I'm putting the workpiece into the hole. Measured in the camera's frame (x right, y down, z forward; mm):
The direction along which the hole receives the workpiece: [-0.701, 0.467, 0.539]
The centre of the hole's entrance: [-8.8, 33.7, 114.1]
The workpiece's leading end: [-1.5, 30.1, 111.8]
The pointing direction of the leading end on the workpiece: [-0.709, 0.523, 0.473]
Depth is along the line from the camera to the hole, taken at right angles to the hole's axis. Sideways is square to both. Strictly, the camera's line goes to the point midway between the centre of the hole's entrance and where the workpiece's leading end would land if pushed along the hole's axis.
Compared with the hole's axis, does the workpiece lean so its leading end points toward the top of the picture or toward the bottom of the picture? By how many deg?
3° down
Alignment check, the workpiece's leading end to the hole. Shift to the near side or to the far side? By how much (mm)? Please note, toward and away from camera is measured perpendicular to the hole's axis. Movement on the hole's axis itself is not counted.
2.7 mm to the near side
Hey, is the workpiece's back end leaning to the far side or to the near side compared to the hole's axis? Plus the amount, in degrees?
4° to the far side
